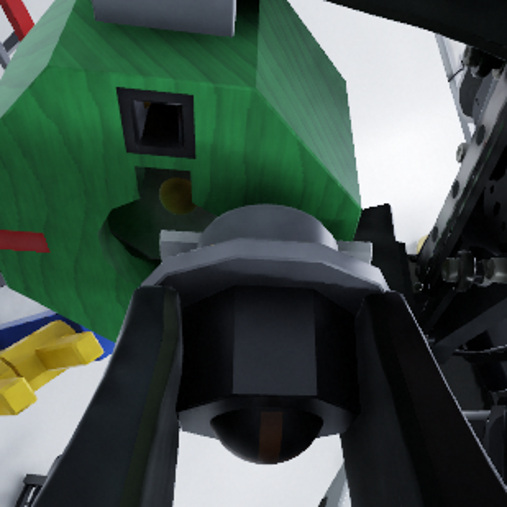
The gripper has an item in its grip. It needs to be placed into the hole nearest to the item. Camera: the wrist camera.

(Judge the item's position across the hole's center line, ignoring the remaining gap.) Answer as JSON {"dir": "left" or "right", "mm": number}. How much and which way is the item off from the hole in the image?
{"dir": "right", "mm": 16.6}

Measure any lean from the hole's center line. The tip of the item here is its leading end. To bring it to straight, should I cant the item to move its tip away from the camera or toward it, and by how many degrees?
Tip away from the camera, 10°

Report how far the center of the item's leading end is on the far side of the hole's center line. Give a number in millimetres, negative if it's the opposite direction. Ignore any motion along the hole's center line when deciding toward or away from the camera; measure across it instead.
-8.8

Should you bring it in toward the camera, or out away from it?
Out away from it

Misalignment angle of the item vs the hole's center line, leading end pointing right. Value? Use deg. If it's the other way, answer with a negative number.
-2

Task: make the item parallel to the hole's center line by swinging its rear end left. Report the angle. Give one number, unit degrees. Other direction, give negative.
+2
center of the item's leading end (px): (267, 242)
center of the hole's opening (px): (171, 251)
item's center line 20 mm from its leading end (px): (267, 349)
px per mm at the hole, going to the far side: 3.8
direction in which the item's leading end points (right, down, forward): [-0.02, -0.92, 0.39]
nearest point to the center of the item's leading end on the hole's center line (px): (169, 266)
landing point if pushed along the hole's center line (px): (267, 227)
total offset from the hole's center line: 18.8 mm
